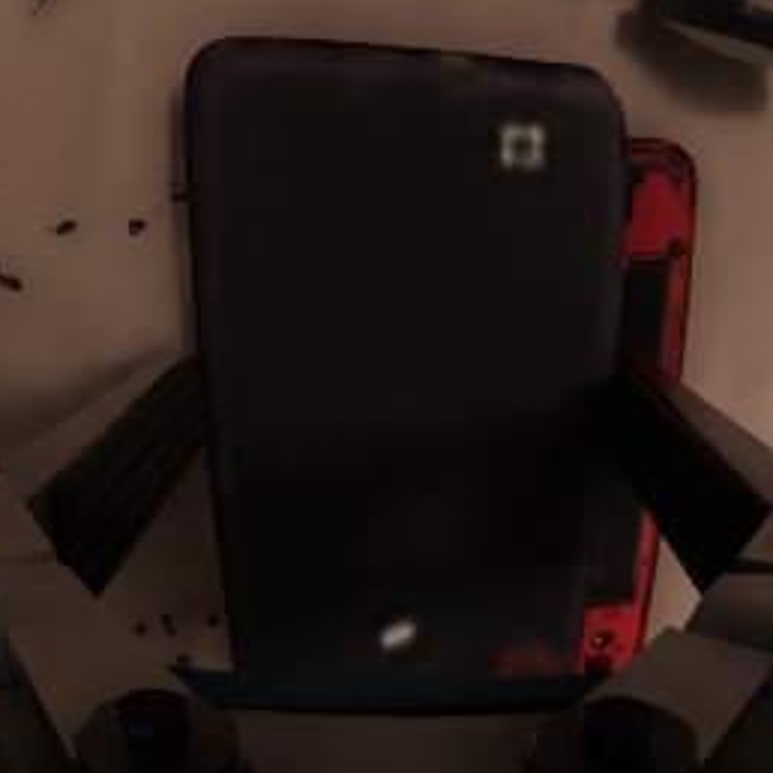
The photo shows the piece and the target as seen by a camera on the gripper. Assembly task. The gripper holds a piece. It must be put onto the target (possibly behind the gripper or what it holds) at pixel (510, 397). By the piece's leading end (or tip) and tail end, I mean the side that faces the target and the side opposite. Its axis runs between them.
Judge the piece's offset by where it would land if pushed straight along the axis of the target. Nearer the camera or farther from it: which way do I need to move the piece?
Nearer the camera.

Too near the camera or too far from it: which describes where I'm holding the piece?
Too far from it.

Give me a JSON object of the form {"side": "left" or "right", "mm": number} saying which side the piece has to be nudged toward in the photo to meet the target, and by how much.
{"side": "right", "mm": 24}
